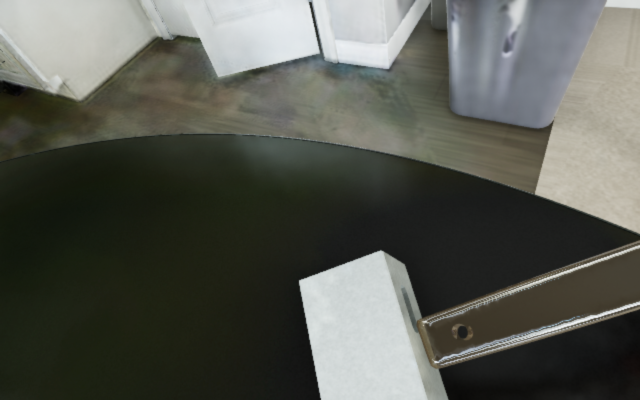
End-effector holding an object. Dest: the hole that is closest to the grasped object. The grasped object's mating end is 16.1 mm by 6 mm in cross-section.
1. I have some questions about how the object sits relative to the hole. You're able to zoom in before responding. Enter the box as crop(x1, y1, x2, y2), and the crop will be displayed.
crop(350, 130, 620, 400)
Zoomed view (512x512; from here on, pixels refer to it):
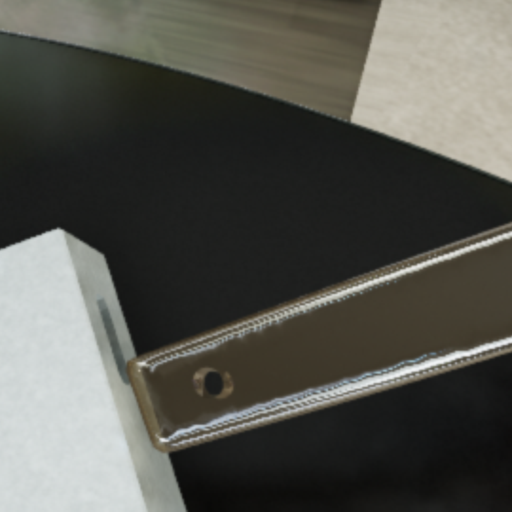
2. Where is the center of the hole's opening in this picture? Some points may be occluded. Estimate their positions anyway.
[112, 338]
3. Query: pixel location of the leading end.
[140, 407]
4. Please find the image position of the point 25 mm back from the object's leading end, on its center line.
[281, 360]
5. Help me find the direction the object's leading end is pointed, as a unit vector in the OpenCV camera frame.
[-0.78, 0.46, 0.43]
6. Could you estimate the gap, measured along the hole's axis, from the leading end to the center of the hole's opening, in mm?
2
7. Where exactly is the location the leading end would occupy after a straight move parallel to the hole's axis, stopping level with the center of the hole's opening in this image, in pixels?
[130, 410]
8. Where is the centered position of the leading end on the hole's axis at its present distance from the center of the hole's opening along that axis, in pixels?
[122, 335]
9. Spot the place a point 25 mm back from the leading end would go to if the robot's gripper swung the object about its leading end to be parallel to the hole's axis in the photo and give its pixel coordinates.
[287, 368]
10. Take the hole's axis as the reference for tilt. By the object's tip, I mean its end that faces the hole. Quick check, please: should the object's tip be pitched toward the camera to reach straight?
Yes
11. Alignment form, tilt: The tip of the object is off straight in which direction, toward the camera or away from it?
The tip is off straight by 7.2° away from the camera.
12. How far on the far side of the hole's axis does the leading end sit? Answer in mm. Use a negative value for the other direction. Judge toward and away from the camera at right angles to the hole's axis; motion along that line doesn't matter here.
-5
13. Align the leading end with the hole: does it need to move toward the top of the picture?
yes
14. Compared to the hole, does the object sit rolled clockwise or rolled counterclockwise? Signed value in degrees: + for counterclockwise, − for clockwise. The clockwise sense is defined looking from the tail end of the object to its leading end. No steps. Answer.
-0.8
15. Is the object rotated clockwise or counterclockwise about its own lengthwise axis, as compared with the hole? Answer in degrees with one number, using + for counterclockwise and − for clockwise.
-0.8
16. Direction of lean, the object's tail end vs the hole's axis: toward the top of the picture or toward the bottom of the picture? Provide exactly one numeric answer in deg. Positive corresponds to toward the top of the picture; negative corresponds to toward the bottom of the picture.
3.5
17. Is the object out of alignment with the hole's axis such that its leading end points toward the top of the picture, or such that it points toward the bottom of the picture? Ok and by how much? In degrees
3.5° down
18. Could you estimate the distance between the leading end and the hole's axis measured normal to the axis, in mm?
13
